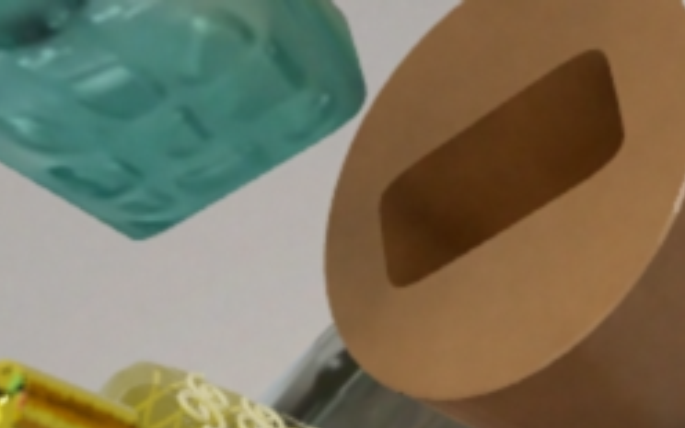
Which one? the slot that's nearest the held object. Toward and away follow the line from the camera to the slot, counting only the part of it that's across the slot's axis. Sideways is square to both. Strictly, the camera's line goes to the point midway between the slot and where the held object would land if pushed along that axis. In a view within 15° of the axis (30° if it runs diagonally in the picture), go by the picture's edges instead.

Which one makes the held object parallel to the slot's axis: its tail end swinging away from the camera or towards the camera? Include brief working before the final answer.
If it were straight, the held object would be seen about 59° from end-on
It's seen about 46° from end-on
Its tail end leans 59 - 46 = 13° towards the camera, so its leading end points away from the camera
Final answer: away

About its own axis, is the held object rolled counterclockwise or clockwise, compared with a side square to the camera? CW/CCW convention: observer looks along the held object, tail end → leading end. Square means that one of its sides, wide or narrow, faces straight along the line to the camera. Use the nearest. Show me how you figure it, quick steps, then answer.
Across its leading end, its midline runs from [124, 199] to [360, 57]
Square to the camera, that would run from [152, 251] to [325, 7]
So it's rolled about 31° clockwise
Final answer: clockwise

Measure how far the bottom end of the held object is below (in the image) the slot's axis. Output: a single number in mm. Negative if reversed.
22.6

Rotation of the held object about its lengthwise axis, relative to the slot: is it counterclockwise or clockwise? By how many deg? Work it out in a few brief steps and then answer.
Across its leading end, its midline runs from [124, 199] to [360, 57]
Matched to the slot, that would run from [123, 191] to [362, 65]
So it's rolled about 4° counterclockwise
Final answer: 4° counterclockwise

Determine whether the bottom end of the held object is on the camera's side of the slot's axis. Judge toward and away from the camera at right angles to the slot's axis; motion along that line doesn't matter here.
no

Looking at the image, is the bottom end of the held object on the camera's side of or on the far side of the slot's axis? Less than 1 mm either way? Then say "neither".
far side

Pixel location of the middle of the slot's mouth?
[492, 172]

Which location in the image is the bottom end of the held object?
[237, 131]

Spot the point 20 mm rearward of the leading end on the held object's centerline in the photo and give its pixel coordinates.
[173, 81]

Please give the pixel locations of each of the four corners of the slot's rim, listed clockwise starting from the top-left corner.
[376, 188], [603, 35], [629, 154], [389, 299]

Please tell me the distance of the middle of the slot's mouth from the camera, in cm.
28.3 cm

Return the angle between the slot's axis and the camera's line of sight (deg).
49

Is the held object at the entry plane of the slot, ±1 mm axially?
no

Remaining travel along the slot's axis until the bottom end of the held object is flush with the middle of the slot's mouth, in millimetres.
43.9 mm

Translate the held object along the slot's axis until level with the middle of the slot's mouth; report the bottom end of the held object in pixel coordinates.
[383, 225]

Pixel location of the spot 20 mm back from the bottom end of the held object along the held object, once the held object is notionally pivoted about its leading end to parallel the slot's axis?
[157, 80]

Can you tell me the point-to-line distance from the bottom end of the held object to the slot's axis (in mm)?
30.9
